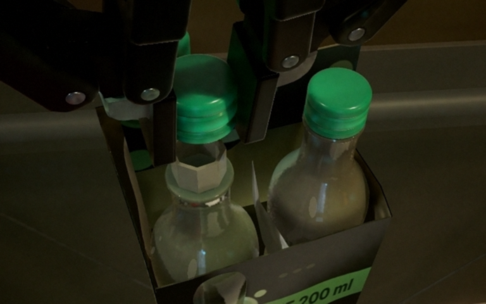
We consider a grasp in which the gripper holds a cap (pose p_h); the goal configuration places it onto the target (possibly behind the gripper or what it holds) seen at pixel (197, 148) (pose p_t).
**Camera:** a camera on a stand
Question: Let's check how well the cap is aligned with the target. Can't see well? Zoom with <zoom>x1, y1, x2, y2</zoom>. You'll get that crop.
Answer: <zoom>90, 20, 280, 210</zoom>
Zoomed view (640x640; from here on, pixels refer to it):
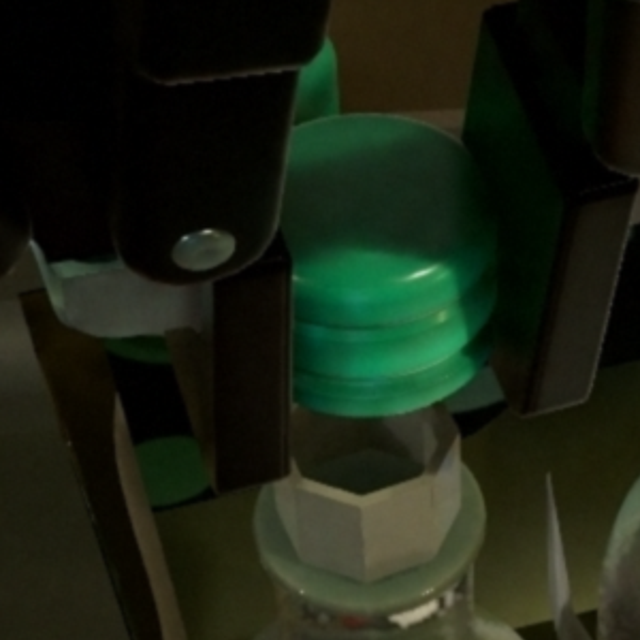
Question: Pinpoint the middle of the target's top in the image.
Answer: [363, 431]
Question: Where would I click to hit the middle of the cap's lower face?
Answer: [368, 323]
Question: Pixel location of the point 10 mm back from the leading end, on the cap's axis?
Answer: [363, 246]
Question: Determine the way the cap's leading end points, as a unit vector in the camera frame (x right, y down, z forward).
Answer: [-0.01, 0.67, 0.75]
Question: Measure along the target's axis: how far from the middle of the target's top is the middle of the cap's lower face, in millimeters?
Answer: 20.8 mm
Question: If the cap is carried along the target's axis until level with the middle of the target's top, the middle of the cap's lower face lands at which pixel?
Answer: [375, 460]
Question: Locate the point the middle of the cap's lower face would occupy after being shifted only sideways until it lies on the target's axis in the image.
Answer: [355, 293]
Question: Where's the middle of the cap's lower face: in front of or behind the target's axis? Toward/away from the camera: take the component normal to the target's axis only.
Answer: in front
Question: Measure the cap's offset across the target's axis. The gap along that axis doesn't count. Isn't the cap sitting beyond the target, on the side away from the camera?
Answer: No
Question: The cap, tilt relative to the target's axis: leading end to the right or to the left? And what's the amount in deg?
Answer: 1 deg right
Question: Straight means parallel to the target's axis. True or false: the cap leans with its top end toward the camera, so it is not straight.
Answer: False
